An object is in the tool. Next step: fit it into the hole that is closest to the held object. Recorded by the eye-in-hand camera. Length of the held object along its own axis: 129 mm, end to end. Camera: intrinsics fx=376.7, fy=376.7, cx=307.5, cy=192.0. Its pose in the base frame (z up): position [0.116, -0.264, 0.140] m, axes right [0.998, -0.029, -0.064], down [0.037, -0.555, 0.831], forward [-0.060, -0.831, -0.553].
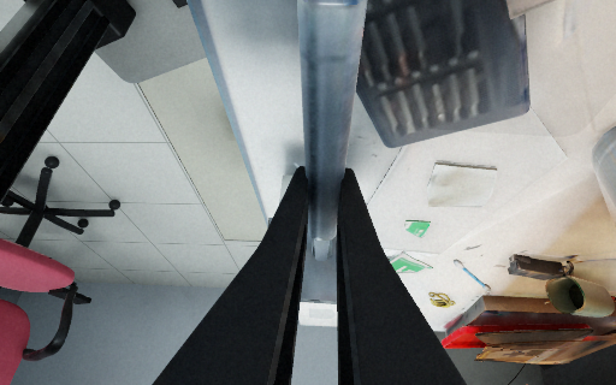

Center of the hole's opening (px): x=322, y=247
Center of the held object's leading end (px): x=321, y=255
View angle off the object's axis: 18.6°
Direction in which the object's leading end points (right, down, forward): [0.02, 0.47, 0.88]
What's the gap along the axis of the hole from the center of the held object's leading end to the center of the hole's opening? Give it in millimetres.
Unclear when looking along the axis: about 0 to 17 mm. A side view would help.
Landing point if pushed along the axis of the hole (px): x=321, y=259
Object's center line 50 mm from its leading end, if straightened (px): x=319, y=231
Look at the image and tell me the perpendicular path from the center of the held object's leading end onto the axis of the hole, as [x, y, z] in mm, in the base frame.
[0.0, 1.6, -5.8]
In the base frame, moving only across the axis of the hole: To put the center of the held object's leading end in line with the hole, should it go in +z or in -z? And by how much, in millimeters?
-z, 5.8 mm
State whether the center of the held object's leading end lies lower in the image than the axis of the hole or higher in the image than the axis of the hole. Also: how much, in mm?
Lower, 6.0 mm
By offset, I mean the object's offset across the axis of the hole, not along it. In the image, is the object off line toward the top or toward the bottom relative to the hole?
Toward the bottom
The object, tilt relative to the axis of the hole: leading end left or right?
Left
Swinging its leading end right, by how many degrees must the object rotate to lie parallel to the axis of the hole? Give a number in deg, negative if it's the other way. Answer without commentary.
1.6
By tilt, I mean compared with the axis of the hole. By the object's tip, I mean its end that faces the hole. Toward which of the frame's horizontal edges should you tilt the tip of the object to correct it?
Toward the top edge
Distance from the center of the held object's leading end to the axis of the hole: 6.1 mm
